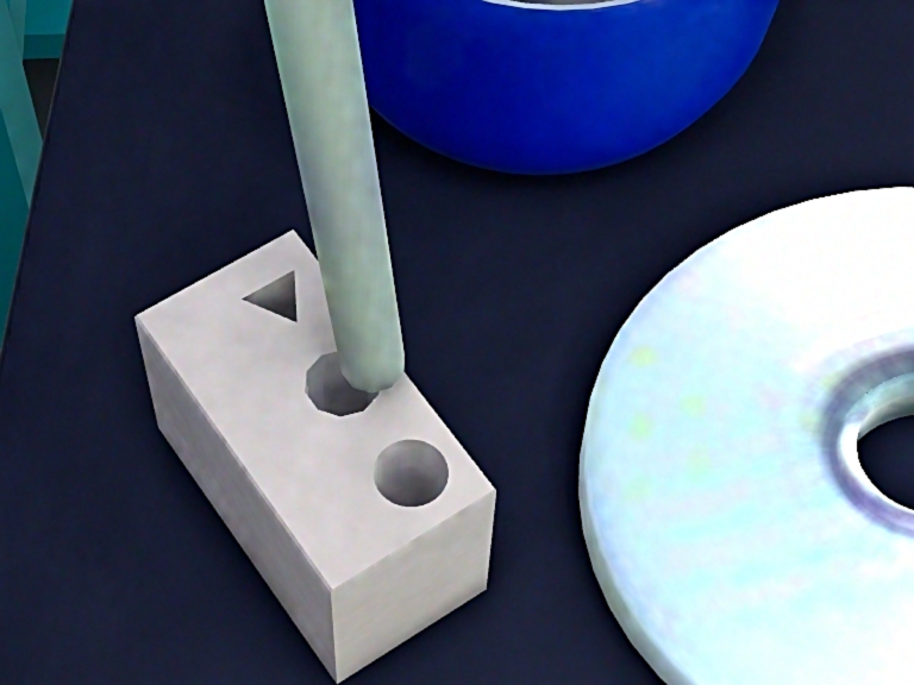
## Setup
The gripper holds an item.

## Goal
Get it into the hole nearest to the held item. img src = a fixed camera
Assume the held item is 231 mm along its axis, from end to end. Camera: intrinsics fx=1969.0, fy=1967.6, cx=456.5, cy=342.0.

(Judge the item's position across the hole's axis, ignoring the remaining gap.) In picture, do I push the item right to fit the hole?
No
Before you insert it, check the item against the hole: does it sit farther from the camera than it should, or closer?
Farther
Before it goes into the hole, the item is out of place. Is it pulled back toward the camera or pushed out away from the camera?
Pushed out
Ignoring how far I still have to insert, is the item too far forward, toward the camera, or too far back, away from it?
It's too far back.
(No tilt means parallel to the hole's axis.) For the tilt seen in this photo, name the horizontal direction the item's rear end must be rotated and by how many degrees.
Right, 4°
